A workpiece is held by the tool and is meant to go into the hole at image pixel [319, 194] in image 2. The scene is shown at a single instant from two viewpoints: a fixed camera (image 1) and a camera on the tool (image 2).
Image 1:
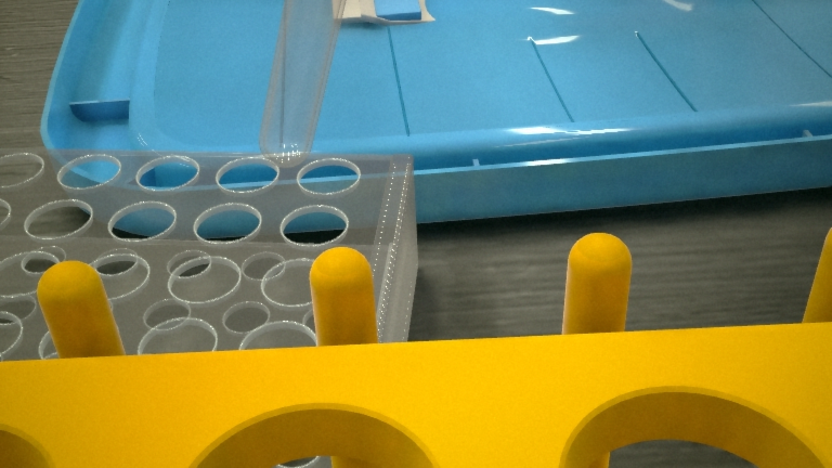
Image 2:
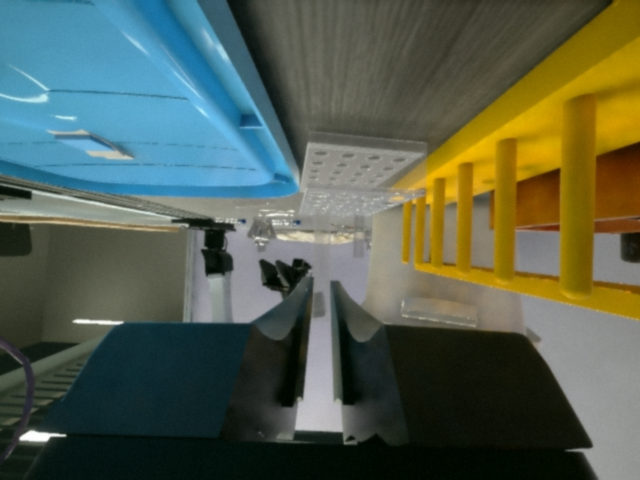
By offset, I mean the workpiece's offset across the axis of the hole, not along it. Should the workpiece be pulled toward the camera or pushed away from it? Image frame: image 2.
pulled
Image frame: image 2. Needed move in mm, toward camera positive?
10 mm
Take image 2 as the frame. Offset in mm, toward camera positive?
-10 mm
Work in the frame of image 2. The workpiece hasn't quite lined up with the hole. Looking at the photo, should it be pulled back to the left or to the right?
It should be pulled back to the left.
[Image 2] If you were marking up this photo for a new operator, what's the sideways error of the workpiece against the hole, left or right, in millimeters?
Right, 3 mm
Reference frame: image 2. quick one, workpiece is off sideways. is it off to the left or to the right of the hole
to the right
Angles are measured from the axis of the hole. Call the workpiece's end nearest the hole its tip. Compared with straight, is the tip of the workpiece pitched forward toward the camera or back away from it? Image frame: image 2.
The tip is pitched back away from the camera.
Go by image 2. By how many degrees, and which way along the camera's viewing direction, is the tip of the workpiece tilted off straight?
17° away from the camera
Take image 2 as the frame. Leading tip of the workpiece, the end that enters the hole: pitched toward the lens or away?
Away
